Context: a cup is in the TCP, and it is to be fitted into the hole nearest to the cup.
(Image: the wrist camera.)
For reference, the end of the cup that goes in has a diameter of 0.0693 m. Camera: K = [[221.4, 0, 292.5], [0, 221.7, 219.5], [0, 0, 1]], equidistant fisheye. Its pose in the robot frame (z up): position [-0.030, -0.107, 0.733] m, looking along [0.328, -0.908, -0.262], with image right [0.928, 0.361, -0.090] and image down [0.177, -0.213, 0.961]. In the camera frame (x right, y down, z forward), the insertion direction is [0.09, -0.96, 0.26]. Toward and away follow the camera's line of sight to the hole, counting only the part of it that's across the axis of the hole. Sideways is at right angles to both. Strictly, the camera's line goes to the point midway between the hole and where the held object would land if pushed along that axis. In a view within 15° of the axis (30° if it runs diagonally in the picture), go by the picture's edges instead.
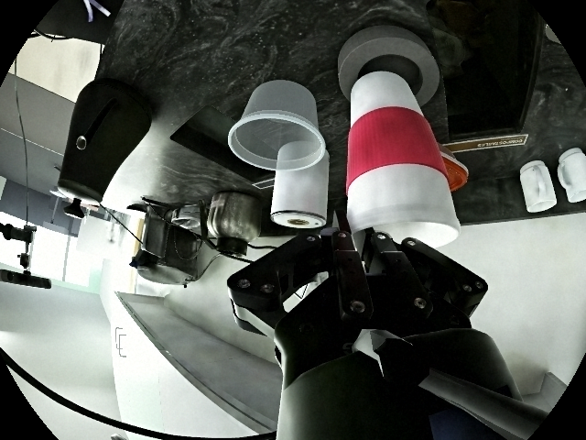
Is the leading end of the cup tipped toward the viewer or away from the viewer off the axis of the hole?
Away
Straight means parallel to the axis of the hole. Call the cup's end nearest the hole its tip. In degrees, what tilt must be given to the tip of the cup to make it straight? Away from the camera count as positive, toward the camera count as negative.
-4°
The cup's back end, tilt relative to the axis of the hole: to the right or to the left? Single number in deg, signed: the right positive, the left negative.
2
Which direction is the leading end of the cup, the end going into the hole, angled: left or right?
left
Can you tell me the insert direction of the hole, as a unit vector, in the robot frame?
[0.00, 0.00, -1.00]
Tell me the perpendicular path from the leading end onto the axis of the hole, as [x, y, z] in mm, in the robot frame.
[-2.2, 20.3, 0.0]
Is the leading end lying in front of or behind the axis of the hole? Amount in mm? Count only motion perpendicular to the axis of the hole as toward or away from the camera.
Behind, 15 mm
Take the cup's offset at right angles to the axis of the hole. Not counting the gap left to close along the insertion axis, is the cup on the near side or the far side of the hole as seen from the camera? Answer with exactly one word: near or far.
far
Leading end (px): (381, 95)
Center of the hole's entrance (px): (390, 81)
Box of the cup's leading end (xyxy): [350, 70, 410, 116]
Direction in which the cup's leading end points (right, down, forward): [0.10, -0.94, 0.33]
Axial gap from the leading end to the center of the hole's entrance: 4 mm
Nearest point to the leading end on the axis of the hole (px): (391, 83)
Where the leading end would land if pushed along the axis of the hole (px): (380, 93)
